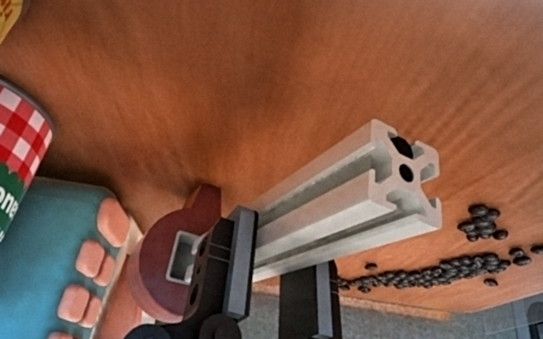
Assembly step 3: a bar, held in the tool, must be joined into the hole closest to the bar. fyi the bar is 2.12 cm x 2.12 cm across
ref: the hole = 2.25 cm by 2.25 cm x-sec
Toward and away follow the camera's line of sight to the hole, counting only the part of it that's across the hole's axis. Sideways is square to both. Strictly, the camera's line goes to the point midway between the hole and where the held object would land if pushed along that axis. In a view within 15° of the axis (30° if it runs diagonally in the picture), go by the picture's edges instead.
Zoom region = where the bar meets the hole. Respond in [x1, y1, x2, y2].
[120, 169, 290, 339]
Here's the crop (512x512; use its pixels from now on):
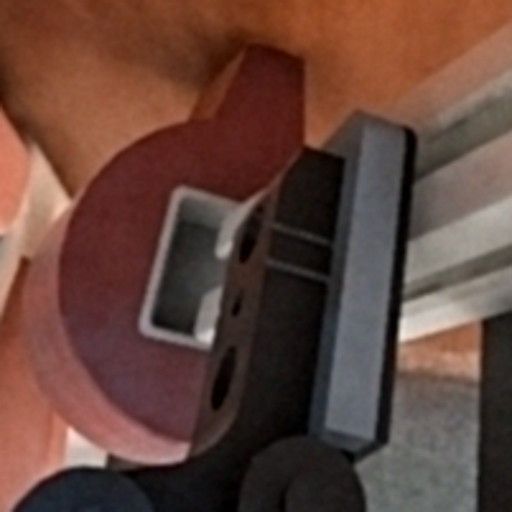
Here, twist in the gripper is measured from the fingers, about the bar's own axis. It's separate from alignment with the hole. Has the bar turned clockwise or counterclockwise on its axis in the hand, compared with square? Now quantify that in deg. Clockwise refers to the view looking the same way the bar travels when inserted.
0 degrees
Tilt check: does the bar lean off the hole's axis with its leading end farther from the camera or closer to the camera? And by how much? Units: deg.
1 degree farther
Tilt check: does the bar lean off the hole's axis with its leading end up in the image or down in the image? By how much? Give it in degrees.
1 degree up
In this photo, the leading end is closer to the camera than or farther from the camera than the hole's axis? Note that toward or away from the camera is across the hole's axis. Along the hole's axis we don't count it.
Farther
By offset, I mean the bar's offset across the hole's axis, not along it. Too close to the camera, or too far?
Too far.
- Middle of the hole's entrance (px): x=228, y=275
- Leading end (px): x=269, y=290
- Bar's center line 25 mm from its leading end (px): x=325, y=264
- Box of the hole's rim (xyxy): [147, 194, 302, 357]
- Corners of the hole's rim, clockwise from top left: x=181, y=194, x=302, y=228, x=276, y=357, x=147, y=326
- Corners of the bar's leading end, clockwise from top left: x=225, y=212, x=339, y=246, x=313, y=369, x=192, y=338
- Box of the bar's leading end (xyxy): [192, 212, 339, 369]
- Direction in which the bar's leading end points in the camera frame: [-0.47, 0.36, 0.81]
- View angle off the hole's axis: 21 degrees
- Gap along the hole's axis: 4.5 mm
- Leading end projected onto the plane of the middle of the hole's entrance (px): x=260, y=295
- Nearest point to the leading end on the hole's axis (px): x=237, y=270
